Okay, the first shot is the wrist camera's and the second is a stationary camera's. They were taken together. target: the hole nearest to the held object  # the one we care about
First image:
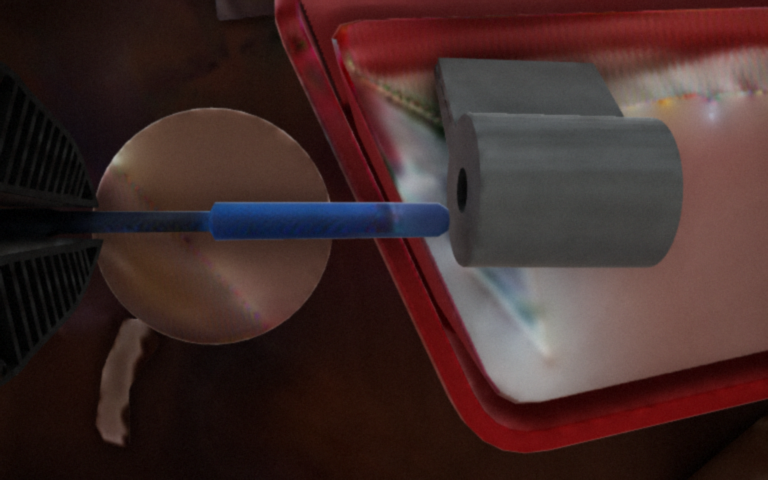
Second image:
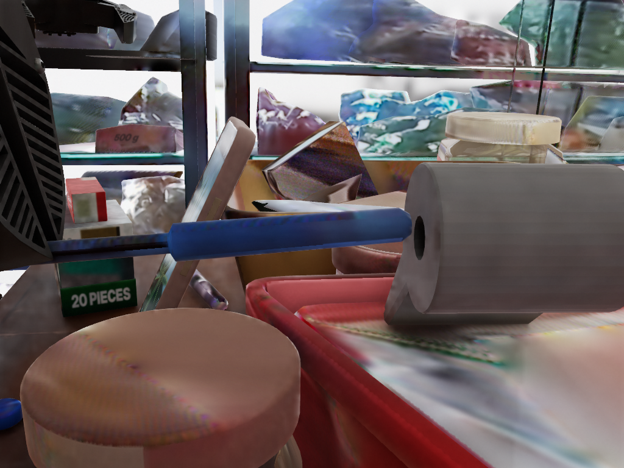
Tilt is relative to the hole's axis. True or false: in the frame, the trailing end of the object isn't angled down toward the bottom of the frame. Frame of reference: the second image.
False
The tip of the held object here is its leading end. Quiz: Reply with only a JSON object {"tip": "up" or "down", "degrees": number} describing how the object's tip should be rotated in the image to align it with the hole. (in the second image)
{"tip": "down", "degrees": 4.6}
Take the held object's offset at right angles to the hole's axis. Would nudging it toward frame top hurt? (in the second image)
Yes
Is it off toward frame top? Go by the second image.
Yes
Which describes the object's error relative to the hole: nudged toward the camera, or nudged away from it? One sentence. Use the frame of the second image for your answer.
It's nudged toward the camera.
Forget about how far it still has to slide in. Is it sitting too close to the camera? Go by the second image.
Yes
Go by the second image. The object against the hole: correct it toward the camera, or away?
away
